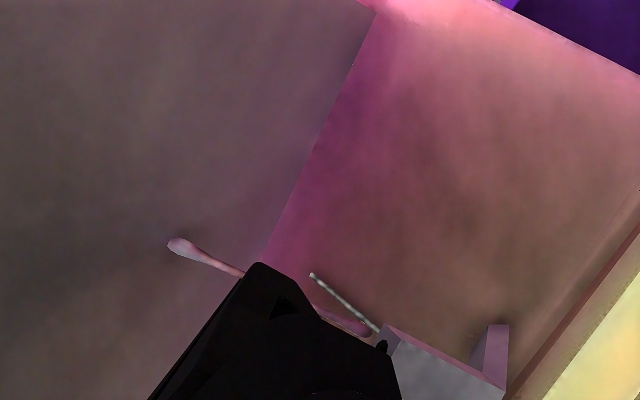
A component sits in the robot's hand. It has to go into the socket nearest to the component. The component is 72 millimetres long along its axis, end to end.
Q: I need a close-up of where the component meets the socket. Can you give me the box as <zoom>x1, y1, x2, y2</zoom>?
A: <zoom>290, 270, 410, 390</zoom>
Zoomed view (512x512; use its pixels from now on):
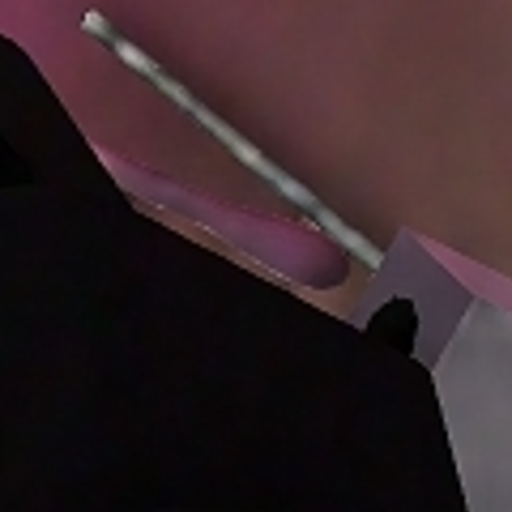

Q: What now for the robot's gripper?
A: Swing the component's tail end 11° farther from the camera, pivoting on its leading end. Move the component 3.4 mm down in the image and 9.0 mm closer to the camera. Then guide it straight in.

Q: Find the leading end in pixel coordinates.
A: (344, 274)

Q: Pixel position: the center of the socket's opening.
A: (384, 347)

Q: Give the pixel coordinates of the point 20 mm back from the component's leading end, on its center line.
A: (139, 180)

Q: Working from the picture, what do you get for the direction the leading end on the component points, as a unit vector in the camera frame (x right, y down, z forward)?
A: [0.76, 0.44, 0.48]

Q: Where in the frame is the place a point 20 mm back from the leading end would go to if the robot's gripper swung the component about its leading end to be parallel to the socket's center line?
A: (120, 162)
